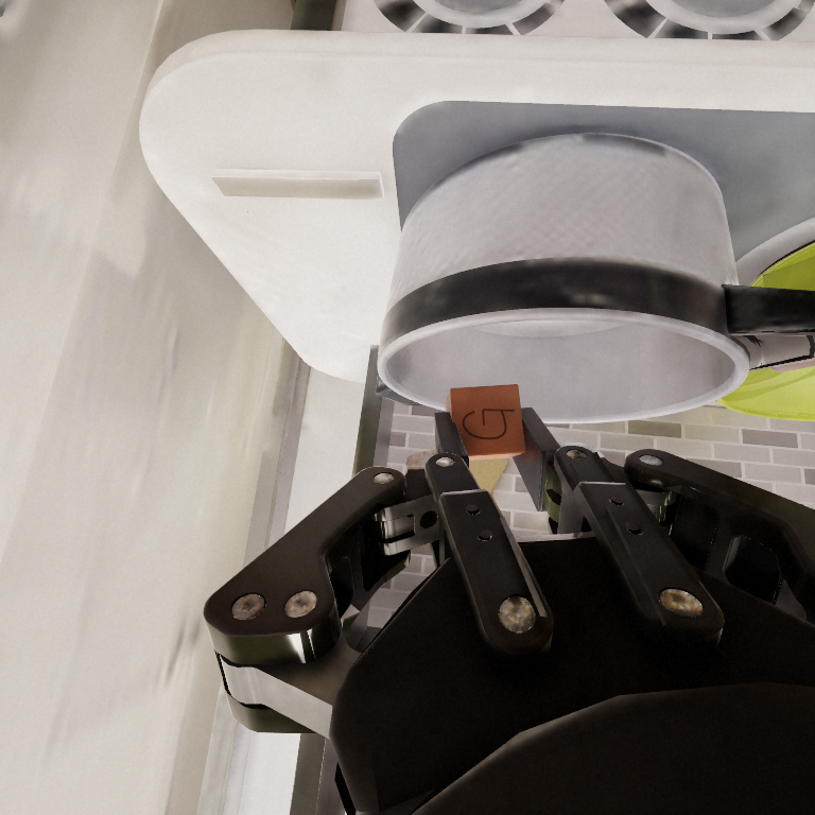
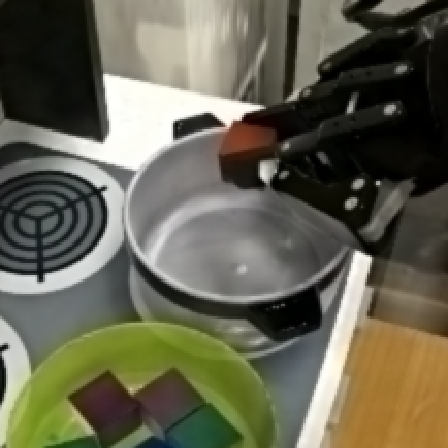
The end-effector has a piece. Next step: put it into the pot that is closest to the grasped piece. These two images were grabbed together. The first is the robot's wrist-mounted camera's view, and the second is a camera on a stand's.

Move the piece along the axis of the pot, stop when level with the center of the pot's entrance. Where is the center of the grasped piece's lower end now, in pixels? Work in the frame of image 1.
(479, 384)
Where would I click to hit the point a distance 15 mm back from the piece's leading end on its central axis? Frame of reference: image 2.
(248, 152)
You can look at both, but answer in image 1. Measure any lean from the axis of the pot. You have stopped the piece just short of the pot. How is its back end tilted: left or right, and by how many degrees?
Right, 9°
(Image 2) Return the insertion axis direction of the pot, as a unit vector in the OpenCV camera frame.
[0.08, 0.79, 0.61]
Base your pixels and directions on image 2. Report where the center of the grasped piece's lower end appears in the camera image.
(250, 169)
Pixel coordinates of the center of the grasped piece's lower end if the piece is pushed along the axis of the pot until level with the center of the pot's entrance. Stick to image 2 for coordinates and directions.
(250, 173)
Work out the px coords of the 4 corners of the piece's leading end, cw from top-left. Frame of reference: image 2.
(237, 147), (278, 157), (264, 192), (221, 181)
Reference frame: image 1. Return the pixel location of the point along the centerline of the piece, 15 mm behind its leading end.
(482, 432)
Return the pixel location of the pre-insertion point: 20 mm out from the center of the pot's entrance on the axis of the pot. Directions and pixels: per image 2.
(241, 177)
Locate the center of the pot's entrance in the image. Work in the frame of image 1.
(541, 388)
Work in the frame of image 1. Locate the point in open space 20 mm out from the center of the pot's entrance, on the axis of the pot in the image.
(539, 440)
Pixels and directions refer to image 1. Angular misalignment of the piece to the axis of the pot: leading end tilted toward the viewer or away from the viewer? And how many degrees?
4° toward
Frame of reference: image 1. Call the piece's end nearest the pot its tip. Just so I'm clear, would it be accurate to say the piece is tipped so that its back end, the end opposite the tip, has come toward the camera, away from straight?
No
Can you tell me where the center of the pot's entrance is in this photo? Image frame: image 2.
(240, 203)
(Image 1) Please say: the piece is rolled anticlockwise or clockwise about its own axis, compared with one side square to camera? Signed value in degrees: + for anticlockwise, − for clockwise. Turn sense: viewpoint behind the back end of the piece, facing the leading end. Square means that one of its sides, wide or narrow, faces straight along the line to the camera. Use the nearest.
-10
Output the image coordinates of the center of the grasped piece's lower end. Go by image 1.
(478, 393)
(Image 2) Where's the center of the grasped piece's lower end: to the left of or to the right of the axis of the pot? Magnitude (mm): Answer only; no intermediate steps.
5 mm right
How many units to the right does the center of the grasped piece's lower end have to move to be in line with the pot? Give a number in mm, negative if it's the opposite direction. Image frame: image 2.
-5
